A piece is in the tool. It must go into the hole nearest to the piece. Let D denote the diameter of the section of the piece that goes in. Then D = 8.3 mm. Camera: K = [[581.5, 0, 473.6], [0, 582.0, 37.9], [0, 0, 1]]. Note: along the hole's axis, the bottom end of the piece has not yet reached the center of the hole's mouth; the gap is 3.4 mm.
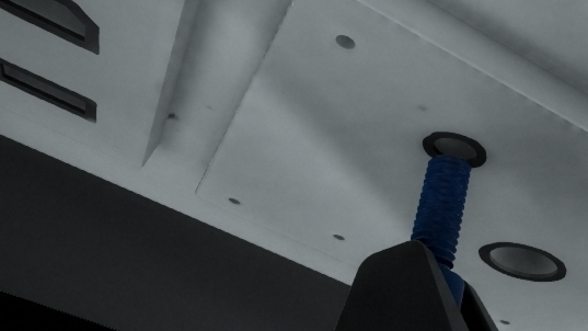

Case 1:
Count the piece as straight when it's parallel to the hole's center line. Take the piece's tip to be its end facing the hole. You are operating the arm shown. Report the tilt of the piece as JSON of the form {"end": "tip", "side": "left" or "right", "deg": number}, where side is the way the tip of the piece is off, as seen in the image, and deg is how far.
{"end": "tip", "side": "left", "deg": 3.6}
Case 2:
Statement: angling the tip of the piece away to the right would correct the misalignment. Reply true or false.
true
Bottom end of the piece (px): (450, 165)
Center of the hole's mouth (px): (454, 151)
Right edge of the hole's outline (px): (476, 157)
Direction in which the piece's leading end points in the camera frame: [0.17, -0.75, 0.64]
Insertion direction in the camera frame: [0.23, -0.72, 0.65]
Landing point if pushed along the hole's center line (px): (454, 149)
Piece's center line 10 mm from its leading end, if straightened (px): (435, 214)
